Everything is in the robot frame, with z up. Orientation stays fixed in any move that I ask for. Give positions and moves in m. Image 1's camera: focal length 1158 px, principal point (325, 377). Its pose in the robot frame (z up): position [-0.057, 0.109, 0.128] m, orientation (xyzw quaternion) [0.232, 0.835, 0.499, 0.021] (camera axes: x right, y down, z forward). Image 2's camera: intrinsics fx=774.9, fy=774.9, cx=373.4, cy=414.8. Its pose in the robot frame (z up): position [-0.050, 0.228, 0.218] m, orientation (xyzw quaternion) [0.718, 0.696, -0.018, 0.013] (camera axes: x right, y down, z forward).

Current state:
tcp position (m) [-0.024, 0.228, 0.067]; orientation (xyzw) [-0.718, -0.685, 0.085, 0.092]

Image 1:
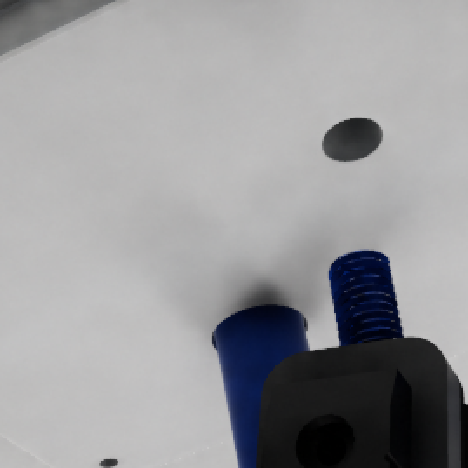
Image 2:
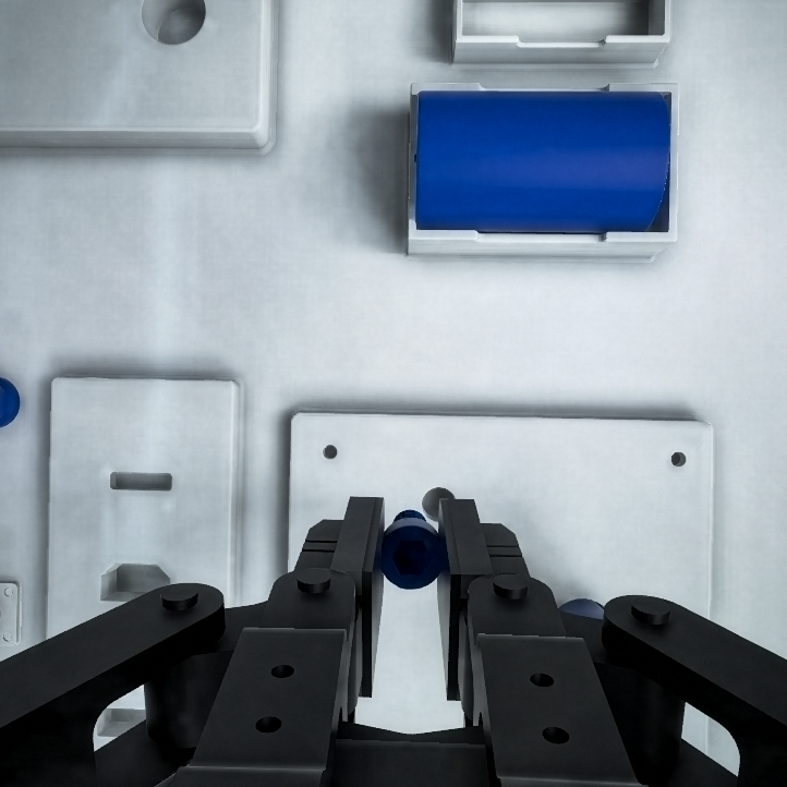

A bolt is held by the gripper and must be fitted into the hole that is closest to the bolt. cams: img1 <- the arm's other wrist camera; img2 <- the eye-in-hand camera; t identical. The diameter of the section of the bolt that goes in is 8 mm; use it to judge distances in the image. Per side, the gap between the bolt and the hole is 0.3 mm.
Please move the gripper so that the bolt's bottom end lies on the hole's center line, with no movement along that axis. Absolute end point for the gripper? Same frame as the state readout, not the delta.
[-0.026, 0.236, 0.067]
